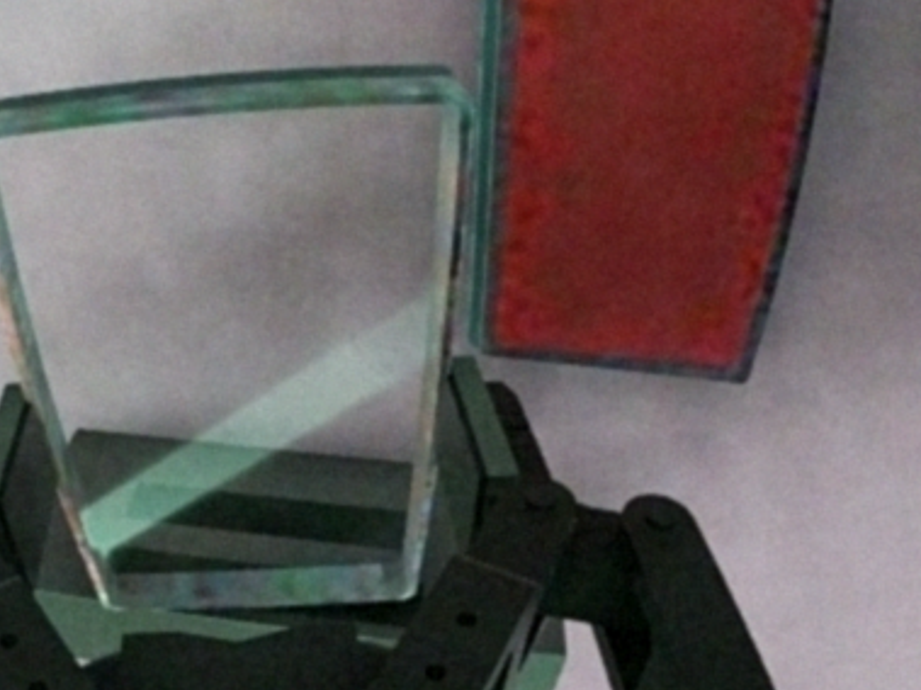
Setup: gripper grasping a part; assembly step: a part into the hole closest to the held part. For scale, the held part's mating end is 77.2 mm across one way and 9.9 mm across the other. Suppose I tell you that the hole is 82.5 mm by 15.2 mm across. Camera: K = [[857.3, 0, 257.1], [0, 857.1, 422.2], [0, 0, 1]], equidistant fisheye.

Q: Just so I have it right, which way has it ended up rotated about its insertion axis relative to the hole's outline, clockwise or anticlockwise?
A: Anticlockwise
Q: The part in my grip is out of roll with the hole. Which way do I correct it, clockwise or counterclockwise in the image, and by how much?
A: Clockwise, by 12°.
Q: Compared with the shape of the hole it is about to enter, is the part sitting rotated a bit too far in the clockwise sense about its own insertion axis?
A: No
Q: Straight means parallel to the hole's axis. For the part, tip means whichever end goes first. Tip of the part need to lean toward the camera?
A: Yes
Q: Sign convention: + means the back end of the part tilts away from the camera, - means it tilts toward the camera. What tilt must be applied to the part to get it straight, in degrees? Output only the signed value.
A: +7
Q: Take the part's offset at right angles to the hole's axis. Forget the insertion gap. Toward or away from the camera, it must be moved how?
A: Away from the camera
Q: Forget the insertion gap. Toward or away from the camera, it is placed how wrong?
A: Too much toward the camera
